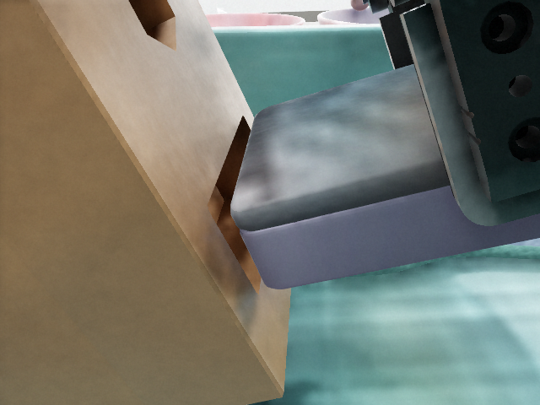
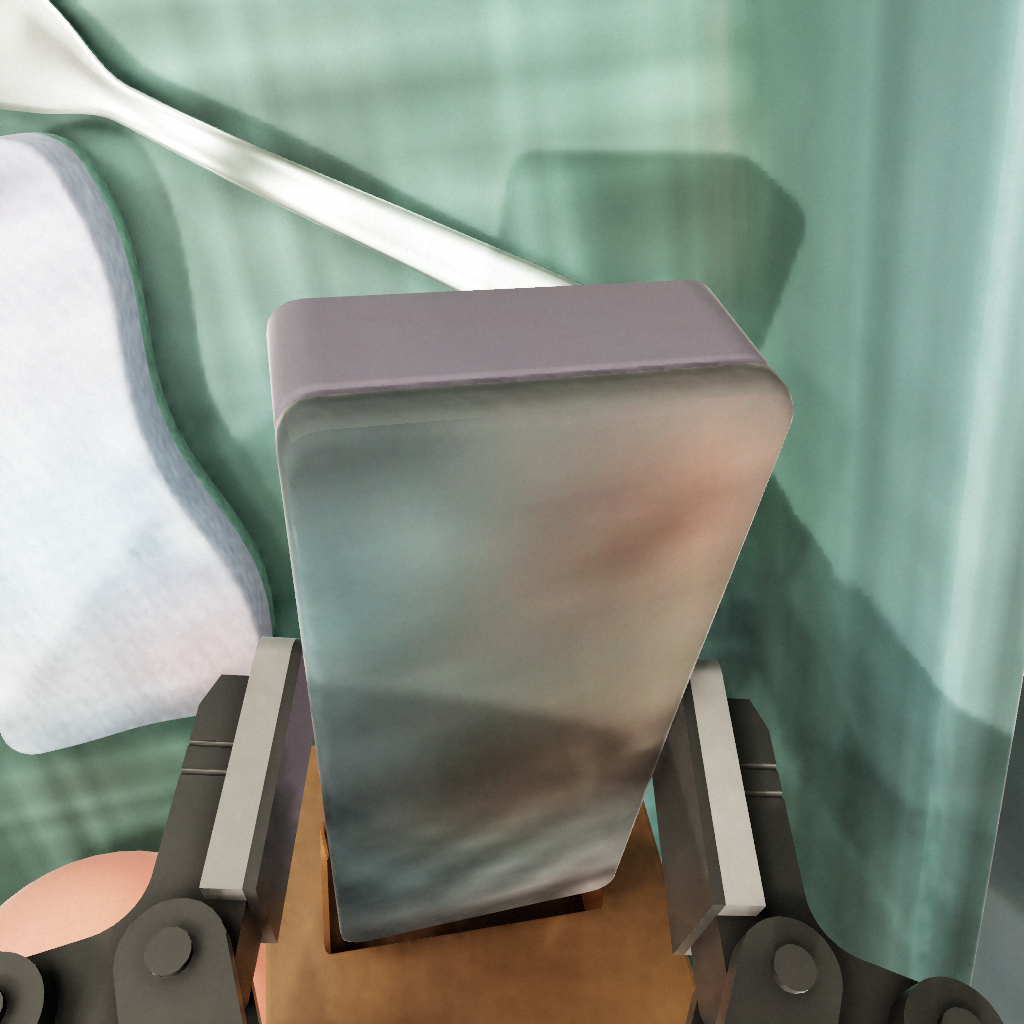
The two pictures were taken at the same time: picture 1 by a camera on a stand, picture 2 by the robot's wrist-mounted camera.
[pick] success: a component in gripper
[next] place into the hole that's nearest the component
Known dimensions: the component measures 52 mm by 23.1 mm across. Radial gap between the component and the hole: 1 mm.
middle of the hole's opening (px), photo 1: (249, 191)
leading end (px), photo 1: (257, 190)
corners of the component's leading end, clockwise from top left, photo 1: (253, 111), (278, 176), (263, 291), (224, 212)
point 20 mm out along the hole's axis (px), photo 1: (321, 166)
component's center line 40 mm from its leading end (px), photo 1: (415, 150)
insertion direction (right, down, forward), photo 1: [-0.91, 0.31, 0.28]
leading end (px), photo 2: (469, 859)
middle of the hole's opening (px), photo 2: (459, 864)
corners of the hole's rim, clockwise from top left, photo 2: (319, 822), (576, 785), (605, 907), (324, 955)
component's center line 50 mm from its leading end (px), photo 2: (485, 719)
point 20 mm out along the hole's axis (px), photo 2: (463, 825)
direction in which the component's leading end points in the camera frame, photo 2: [-0.09, 0.72, 0.69]
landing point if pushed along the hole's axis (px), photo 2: (468, 864)
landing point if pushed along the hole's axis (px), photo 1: (248, 193)
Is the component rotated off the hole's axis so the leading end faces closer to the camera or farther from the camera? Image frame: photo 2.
closer
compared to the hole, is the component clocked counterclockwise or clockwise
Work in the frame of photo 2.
counterclockwise
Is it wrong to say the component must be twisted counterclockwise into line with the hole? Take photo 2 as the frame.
Yes
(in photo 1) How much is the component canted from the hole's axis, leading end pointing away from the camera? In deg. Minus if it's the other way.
-1
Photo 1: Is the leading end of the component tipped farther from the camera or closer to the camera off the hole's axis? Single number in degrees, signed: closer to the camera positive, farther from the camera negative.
1
